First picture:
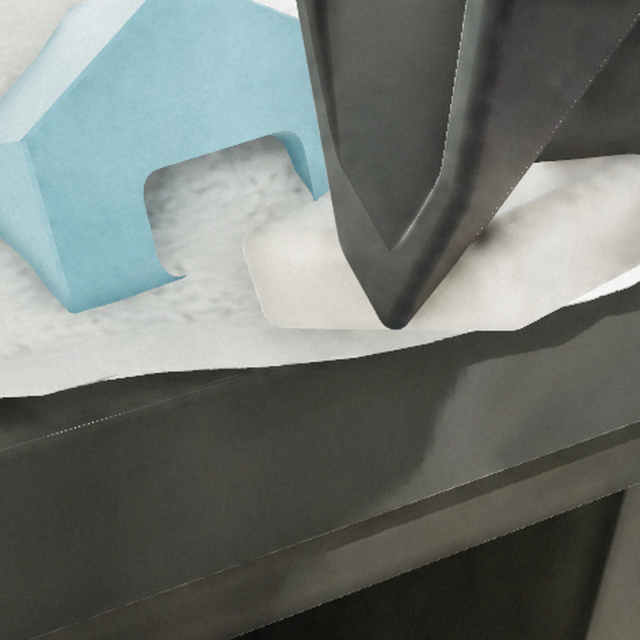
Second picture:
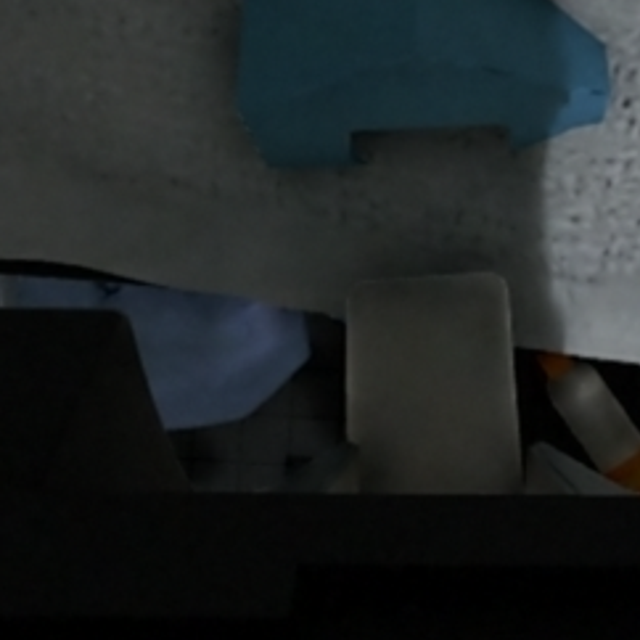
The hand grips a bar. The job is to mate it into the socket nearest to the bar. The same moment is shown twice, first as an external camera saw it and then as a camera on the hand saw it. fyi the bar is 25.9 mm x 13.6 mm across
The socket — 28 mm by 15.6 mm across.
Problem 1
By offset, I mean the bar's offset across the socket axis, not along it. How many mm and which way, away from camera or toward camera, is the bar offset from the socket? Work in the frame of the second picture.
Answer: 6 mm away from the camera.

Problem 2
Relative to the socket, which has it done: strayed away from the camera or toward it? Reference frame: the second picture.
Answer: away

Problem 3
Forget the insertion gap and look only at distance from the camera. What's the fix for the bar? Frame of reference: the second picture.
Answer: Move it toward the camera.

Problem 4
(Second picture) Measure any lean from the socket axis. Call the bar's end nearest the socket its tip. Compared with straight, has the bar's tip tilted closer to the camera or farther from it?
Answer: Farther from the camera.
